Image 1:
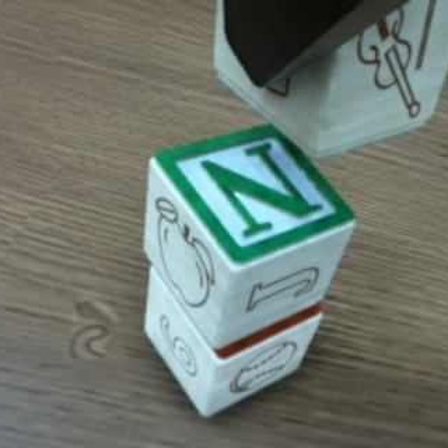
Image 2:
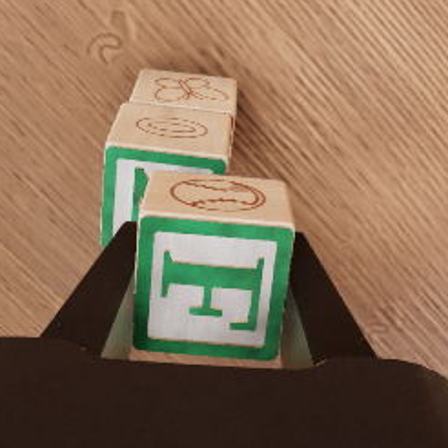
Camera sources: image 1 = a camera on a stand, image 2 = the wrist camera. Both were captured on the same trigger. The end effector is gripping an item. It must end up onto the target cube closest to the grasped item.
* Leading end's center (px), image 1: (323, 100)
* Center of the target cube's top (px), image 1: (258, 185)
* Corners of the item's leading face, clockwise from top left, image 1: (212, 74), (331, 51), (429, 125), (313, 162)
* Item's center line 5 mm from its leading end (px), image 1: (328, 75)
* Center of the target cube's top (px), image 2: (160, 206)
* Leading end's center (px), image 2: (212, 235)
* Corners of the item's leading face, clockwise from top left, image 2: (152, 168), (284, 179), (270, 298), (144, 287)
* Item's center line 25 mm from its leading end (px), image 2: (211, 281)
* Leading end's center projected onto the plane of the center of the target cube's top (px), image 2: (215, 203)
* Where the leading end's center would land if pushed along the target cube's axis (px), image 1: (304, 160)

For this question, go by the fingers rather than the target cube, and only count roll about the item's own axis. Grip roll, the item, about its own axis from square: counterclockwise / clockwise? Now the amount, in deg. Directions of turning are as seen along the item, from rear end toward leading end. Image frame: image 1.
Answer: Clockwise, 1 deg

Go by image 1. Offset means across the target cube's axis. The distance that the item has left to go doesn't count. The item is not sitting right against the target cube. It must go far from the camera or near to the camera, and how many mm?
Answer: Near to the camera, by 11.2 mm.

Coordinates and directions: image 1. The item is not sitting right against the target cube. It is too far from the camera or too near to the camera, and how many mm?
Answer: Too far from the camera, by 11.2 mm.

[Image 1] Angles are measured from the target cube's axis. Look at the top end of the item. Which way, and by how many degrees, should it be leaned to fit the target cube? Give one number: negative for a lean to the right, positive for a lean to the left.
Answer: -6°

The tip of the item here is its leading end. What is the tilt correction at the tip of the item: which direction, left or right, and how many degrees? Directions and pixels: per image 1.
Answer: Left, 6°

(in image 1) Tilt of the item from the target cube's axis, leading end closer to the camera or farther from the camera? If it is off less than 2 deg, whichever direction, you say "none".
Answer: Closer

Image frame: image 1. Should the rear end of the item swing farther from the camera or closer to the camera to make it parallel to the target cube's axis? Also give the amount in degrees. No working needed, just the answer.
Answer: Closer, 7 deg

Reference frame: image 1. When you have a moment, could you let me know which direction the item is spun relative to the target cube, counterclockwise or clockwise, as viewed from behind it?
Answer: Counterclockwise

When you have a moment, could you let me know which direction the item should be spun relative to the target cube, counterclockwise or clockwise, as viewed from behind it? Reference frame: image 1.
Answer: Clockwise

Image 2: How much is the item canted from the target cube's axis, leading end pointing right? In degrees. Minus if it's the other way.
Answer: 0

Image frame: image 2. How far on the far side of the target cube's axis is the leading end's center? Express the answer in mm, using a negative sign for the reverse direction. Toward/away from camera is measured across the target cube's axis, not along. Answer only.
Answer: -3.0

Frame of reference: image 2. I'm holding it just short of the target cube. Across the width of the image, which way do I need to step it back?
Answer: To the left.

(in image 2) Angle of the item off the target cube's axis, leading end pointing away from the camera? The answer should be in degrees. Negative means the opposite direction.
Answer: 9

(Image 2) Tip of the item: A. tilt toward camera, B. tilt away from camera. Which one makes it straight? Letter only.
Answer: A
